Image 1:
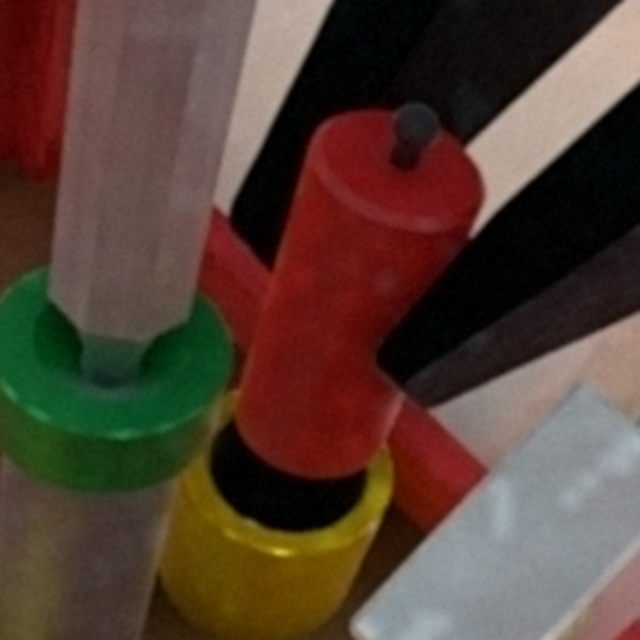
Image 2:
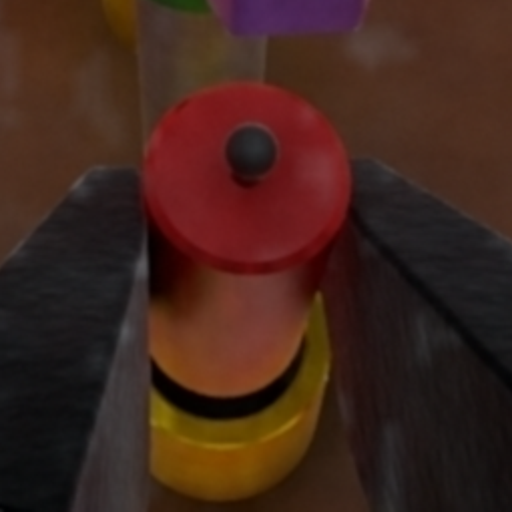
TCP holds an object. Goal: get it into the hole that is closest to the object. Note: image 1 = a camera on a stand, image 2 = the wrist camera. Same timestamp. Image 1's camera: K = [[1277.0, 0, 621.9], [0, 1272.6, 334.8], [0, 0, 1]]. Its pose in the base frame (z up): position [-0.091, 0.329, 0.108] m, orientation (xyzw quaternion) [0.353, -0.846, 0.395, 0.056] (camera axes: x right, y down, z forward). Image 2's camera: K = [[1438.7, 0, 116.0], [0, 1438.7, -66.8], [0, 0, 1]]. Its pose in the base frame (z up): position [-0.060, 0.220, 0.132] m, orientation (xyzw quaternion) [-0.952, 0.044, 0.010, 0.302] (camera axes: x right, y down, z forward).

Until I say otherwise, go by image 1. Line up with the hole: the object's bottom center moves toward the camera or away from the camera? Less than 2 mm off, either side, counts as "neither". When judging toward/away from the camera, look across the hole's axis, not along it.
neither
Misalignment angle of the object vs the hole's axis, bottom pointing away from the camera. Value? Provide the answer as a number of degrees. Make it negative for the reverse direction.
-4
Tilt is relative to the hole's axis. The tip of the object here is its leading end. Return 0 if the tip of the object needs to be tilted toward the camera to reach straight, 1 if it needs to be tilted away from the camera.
1
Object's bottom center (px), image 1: [310, 422]
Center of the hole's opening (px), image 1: [291, 463]
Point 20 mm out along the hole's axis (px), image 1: [337, 333]
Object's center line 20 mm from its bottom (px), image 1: [364, 271]
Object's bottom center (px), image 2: [220, 315]
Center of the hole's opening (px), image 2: [220, 334]
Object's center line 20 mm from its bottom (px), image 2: [235, 234]
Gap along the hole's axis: 6.4 mm
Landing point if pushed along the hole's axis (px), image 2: [219, 341]
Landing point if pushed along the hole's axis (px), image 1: [296, 460]
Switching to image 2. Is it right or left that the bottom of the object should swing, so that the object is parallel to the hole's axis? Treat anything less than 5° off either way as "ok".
ok
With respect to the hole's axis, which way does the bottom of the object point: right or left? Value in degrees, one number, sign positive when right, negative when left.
-2
